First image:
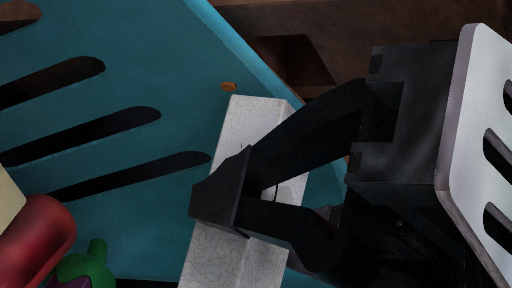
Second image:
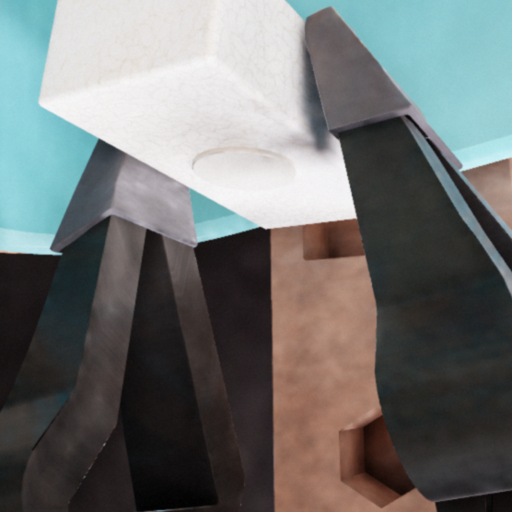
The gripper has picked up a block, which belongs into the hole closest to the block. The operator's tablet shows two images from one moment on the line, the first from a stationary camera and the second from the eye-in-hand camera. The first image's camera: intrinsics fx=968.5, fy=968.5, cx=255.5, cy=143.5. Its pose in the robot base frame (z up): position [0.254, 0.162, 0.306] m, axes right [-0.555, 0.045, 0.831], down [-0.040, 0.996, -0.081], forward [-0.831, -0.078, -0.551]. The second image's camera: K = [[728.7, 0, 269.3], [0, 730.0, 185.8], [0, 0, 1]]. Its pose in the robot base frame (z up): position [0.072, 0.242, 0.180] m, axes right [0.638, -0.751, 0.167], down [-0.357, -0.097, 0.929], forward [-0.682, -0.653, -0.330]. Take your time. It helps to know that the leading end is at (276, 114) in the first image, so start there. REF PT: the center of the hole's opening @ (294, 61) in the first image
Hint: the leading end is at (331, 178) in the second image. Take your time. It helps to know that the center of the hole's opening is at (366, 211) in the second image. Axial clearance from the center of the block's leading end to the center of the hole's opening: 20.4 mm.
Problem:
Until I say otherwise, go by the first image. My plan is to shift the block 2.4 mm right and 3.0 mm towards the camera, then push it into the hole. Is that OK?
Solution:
No. Swing the block's back end 2.8° right and 8.7° towards the camera, pivoting on its leading end. Then make that move, and slide it straight in.
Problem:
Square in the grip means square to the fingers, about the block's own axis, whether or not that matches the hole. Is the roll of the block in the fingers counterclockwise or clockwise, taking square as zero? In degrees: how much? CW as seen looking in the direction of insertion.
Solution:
clockwise, 11.7°
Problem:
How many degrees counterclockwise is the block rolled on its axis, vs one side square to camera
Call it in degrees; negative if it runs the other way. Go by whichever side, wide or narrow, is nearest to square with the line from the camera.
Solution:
26.4
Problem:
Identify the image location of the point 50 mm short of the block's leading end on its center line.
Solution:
(239, 253)
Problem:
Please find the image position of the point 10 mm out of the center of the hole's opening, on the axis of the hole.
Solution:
(289, 86)
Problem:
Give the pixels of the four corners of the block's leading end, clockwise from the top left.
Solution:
(230, 93), (286, 98), (319, 135), (266, 129)
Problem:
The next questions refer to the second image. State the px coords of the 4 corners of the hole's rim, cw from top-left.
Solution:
(301, 178), (432, 160), (439, 248), (303, 261)
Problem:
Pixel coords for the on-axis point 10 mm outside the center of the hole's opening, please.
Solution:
(353, 202)
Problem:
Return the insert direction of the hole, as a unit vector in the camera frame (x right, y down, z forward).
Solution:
[0.41, 0.24, 0.88]
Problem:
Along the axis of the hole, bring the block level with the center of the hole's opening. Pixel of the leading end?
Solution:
(359, 198)
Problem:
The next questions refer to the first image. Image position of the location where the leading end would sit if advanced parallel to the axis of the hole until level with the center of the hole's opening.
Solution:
(286, 64)
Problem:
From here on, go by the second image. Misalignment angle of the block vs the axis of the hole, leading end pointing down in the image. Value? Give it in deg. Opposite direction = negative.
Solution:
6.3
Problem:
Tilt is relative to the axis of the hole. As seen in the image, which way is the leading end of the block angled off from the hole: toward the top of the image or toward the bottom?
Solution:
bottom
